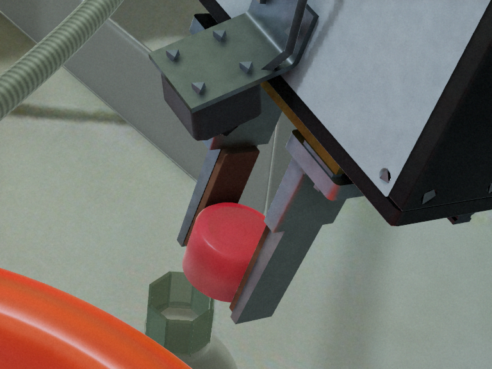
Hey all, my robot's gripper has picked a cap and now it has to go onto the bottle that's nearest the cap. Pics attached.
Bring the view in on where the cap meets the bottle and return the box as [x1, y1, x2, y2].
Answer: [80, 129, 320, 369]
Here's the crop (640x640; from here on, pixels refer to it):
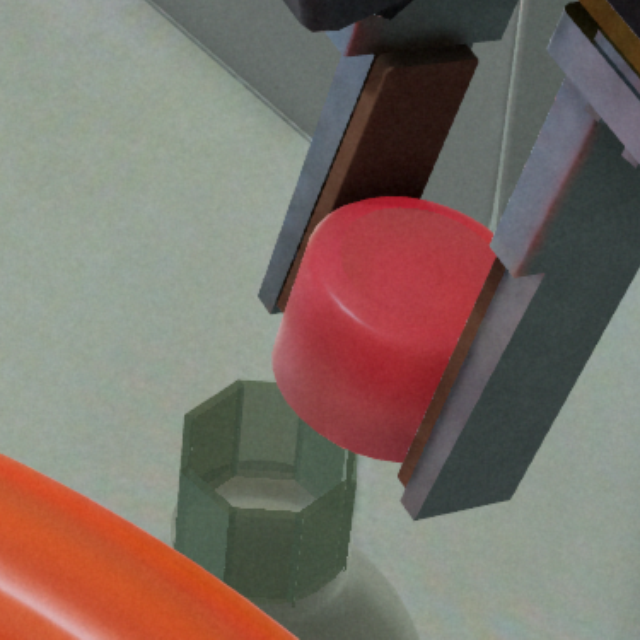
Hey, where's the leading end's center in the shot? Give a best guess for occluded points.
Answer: (379, 388)
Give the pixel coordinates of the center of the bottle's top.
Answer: (269, 448)
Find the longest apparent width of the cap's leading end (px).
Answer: 222 px
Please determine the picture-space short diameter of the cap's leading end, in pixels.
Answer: 148 px
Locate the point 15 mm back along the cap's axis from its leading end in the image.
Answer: (409, 310)
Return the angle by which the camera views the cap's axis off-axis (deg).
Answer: 48°
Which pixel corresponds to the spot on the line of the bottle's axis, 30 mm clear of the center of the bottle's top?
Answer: (284, 302)
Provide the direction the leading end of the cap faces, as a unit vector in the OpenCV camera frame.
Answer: [-0.27, 0.75, 0.61]
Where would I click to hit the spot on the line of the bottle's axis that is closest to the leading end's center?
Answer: (274, 404)
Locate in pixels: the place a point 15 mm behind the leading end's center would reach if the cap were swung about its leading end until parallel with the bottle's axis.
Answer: (389, 315)
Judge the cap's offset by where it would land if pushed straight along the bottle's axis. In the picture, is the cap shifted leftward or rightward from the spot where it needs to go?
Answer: It's shifted rightward.
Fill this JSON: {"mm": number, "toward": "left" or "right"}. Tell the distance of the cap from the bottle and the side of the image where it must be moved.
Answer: {"mm": 14.1, "toward": "left"}
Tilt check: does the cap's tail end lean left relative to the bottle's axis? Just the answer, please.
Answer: No
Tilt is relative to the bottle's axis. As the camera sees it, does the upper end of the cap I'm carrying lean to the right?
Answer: Yes
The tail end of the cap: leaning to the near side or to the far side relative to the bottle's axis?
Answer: Far side
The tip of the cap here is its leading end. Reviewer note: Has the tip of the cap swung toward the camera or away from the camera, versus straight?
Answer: The tip has swung 6° toward the camera.
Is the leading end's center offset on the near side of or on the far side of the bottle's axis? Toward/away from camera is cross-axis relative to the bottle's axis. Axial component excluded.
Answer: Far side
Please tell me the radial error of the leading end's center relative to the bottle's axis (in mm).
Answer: 14.9 mm
